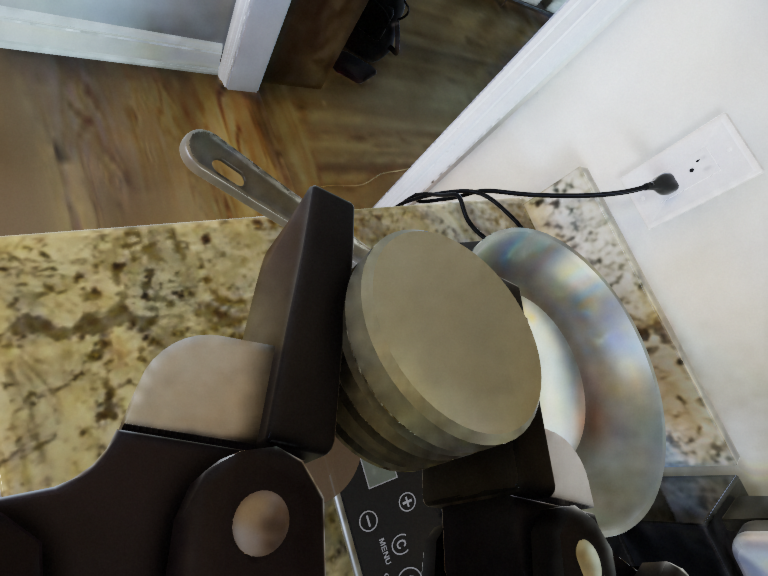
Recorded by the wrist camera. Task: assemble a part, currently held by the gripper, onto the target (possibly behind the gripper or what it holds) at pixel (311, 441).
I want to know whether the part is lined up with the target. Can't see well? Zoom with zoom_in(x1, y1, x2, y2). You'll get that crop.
zoom_in(180, 200, 510, 530)
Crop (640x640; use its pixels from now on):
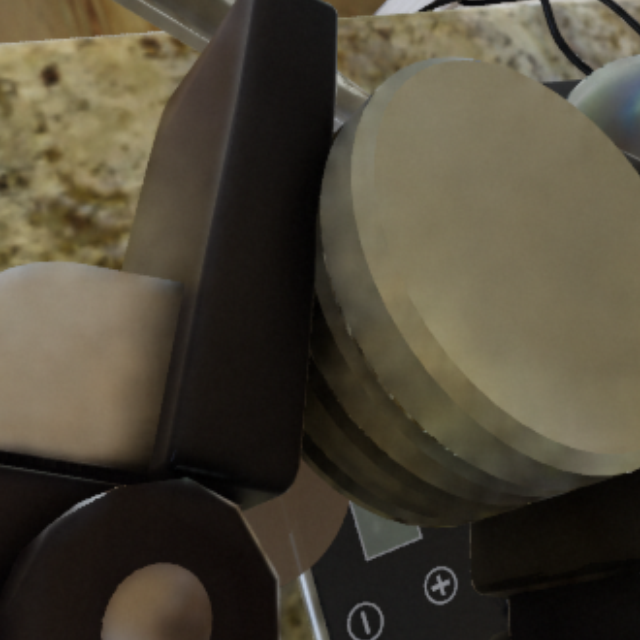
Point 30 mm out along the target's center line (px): [390, 438]
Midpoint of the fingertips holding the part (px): [416, 135]
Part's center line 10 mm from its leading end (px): [488, 276]
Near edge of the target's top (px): [142, 506]
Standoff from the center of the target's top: 34.5 mm
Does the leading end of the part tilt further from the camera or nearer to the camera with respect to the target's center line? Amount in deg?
6.8° nearer
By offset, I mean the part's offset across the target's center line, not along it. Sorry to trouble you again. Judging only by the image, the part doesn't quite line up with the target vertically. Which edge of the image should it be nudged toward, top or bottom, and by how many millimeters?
Bottom, 8.0 mm
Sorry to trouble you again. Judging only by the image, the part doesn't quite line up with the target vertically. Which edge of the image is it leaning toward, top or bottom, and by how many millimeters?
Top, 8.0 mm
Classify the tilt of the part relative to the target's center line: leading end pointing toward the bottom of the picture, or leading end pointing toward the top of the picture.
Down
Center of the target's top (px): [254, 467]
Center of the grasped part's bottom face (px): [410, 325]
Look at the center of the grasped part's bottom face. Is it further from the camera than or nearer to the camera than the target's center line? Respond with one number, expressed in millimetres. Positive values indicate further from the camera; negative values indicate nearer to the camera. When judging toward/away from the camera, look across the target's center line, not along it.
2.2
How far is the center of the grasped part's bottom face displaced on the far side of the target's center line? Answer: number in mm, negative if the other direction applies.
2.2
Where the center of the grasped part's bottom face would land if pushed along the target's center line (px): [254, 390]
